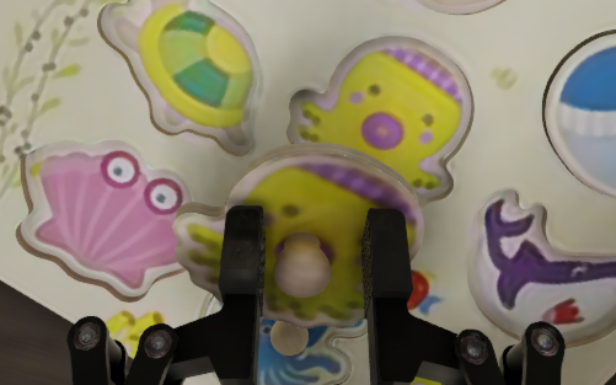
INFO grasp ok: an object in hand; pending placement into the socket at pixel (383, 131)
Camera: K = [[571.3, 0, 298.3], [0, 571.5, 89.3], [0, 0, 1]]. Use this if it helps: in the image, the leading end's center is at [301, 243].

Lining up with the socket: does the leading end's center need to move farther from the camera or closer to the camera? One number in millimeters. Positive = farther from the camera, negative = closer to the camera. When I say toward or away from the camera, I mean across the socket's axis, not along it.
-8.0

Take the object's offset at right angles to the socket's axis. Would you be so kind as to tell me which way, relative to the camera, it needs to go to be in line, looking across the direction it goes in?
Toward the camera

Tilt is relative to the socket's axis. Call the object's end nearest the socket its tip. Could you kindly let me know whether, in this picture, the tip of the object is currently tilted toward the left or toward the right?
The tip is tilted toward the right.

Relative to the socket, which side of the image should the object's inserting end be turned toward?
Left

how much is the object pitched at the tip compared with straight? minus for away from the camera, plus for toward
+18°

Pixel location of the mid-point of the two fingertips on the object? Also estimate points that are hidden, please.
[314, 233]

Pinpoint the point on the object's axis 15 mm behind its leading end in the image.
[300, 294]

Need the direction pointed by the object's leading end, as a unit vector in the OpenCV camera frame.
[0.01, -0.52, 0.85]

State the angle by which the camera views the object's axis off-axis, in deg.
46°

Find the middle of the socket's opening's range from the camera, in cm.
18.7 cm

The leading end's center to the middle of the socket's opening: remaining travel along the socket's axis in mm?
50.3 mm

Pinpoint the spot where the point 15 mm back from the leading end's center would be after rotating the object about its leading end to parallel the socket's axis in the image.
[300, 276]

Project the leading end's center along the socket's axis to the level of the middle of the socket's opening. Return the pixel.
[303, 168]
